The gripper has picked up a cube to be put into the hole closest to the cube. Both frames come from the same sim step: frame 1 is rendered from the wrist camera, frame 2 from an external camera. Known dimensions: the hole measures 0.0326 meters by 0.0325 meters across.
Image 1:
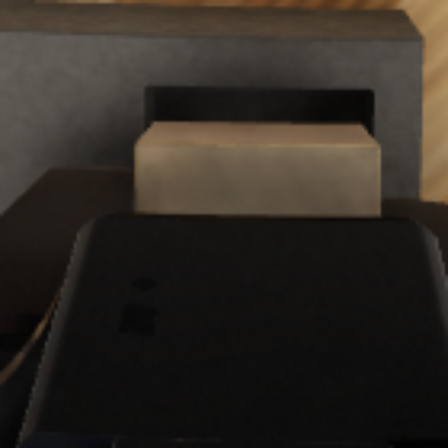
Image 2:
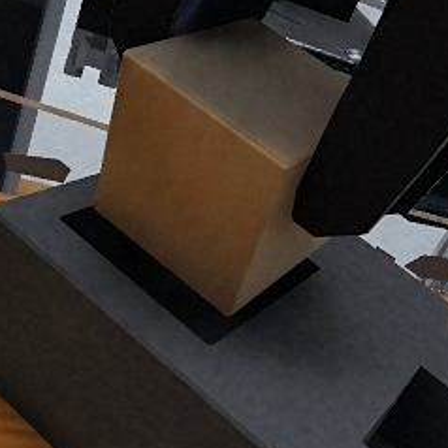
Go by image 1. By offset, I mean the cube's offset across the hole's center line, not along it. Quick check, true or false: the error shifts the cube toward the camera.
False
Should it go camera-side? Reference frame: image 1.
Yes.
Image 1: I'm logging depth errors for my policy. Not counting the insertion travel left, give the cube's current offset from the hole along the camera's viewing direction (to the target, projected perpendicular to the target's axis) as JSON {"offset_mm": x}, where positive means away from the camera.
{"offset_mm": 3}
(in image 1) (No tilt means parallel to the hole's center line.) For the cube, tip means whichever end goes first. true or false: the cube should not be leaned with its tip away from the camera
true
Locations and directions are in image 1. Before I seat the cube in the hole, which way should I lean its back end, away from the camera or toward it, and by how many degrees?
Away from the camera, by 8 degrees.
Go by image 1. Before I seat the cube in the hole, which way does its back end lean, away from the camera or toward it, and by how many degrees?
Toward the camera, by 8 degrees.
